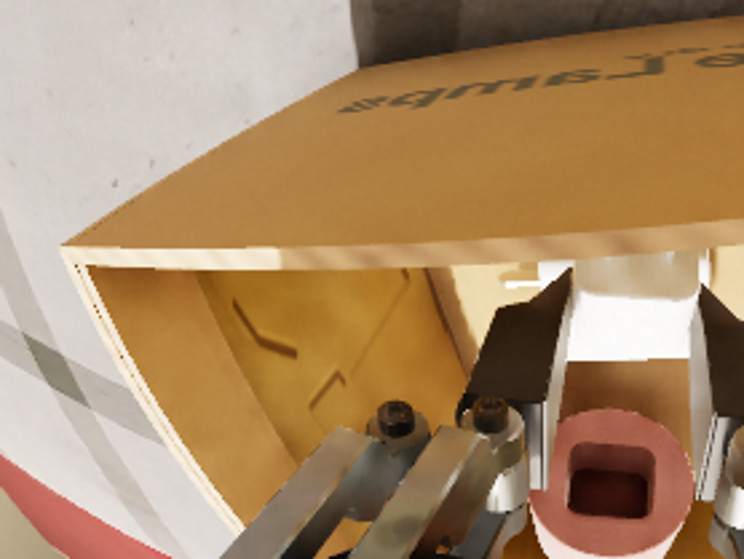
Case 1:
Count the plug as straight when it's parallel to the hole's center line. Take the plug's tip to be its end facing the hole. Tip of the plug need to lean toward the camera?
Yes

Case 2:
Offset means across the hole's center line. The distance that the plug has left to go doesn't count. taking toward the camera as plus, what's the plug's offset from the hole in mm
-19.7 mm

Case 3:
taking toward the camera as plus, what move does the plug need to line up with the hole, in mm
+19.7 mm
